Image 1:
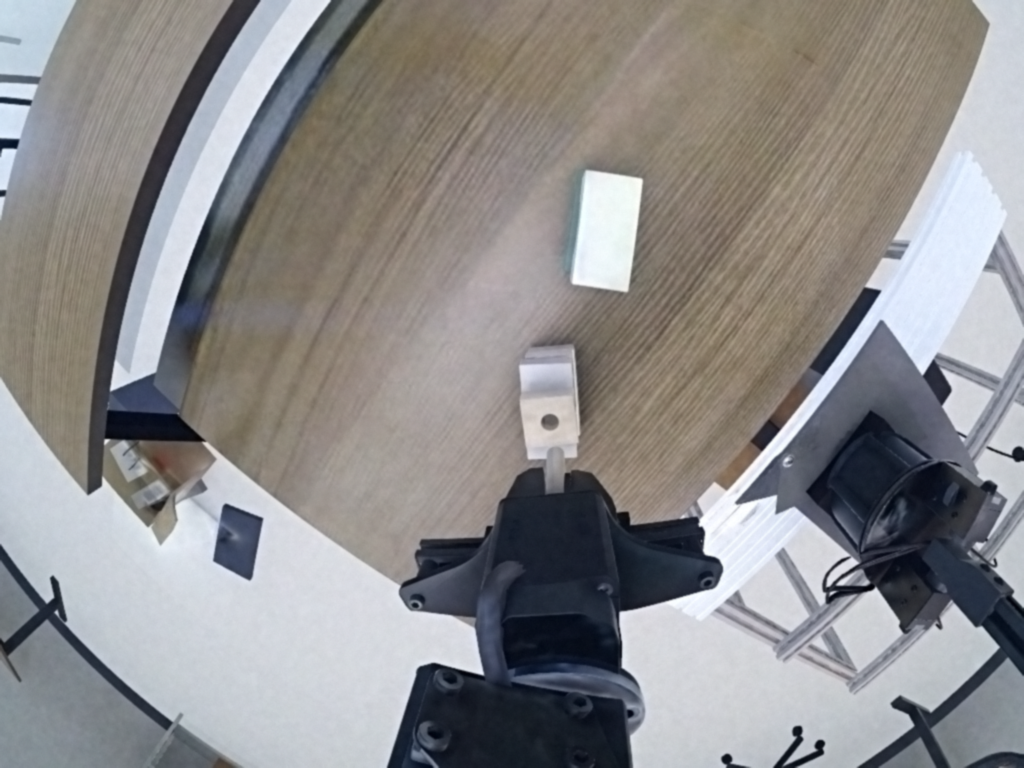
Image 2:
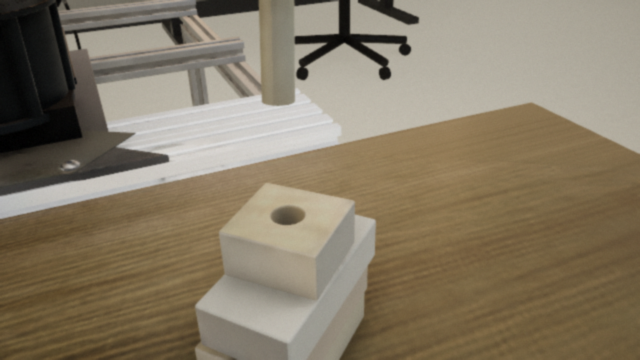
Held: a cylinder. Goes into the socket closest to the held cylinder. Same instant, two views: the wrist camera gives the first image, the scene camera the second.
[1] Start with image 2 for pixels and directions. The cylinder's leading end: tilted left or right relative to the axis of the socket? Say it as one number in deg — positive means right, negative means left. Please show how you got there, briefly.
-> Leading end at [278, 101]
20 mm back along its center line: [276, 23]
If it were straight, that would be at [273, 25]
The difference has a component of 3.7 px right
At about 4.05 px/mm, that's 3.7 / 4.05 = 0.9 mm
Its rear end leans asin(0.9 / 20) = 3° that way, so its leading end points left
Final answer: -3
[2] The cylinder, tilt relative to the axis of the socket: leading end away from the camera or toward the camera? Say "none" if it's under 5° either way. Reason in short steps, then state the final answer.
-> Leading end at [278, 101]
20 mm back along its center line: [276, 23]
If it were straight, that would be at [273, 25]
The difference has a component of 2.5 px away from the camera
At about 1.05 px/mm, that's 2.5 / 1.05 = 2.4 mm
Its rear end leans asin(2.4 / 20) = 7° that way, so its leading end points toward the camera
Final answer: toward
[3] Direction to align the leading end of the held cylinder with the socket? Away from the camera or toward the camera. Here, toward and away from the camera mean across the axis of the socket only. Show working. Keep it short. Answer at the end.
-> Image 2: leading end at [278, 101], socket at [287, 214]
Image 1: leading end at [555, 454], socket at [550, 422]
Let g be the gap along the axis, d the offset away from image 2's camera, and s the offset to the right in image 2
s ≈ -0.6 mm
In image 2 it looks 29.9 mm out along the axis: 0.83 g + 0.55 d = 29.9
In image 1 it looks 3.4 mm across the axis (right is positive): 0.61 d - 0.79 s = 3.4
Solving: g = 32.8 mm, d = 4.8 mm
Final answer: toward
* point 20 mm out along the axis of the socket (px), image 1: [549, 437]
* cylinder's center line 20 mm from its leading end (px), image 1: [556, 478]
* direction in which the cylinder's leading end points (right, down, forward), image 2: [-0.01, 0.92, 0.39]
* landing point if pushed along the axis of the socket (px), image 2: [285, 205]
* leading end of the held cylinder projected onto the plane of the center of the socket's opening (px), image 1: [555, 428]
